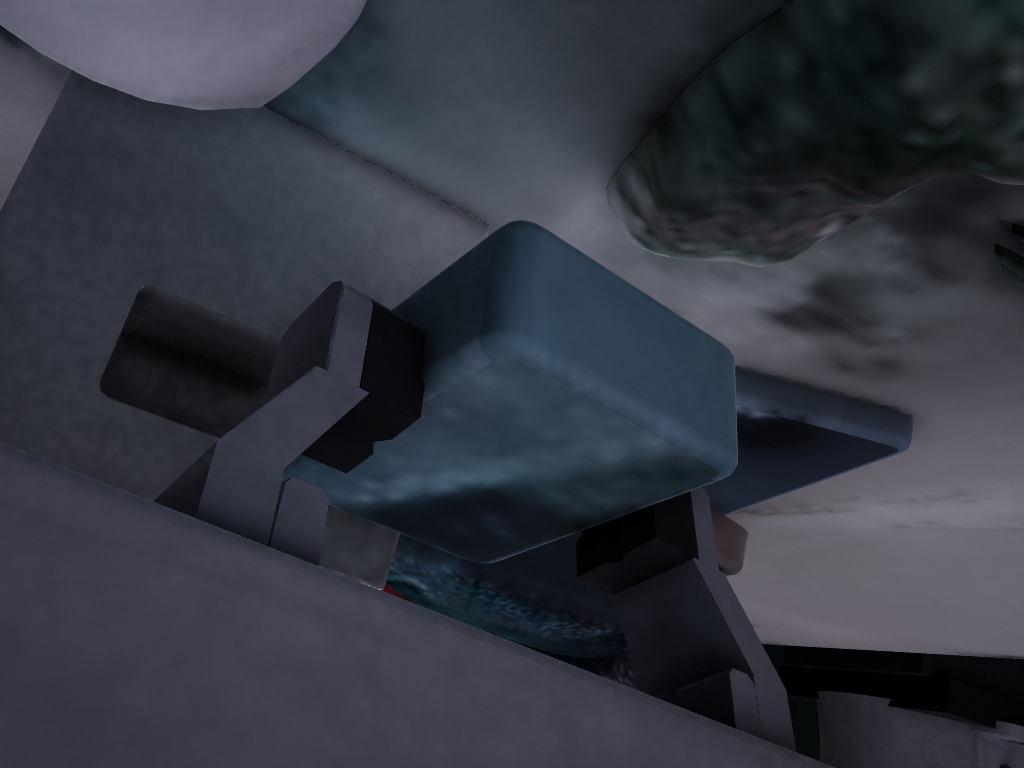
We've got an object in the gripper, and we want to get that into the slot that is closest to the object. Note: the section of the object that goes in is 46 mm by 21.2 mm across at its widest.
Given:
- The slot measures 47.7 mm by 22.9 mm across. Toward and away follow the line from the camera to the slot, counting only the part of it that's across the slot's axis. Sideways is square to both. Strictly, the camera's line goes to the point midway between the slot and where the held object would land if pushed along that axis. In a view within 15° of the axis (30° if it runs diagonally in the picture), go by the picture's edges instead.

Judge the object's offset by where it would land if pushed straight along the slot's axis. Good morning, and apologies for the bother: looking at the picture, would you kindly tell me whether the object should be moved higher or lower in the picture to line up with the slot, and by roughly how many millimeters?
Higher, by 27.8 mm

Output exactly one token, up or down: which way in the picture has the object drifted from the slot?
down

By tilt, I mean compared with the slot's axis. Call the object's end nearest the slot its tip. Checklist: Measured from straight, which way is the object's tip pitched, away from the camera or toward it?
The tip is pitched 14° toward the camera.

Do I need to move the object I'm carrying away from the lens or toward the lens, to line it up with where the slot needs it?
I need to move it toward the lens.

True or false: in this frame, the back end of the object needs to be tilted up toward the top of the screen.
False

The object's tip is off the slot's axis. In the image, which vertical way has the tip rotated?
Down
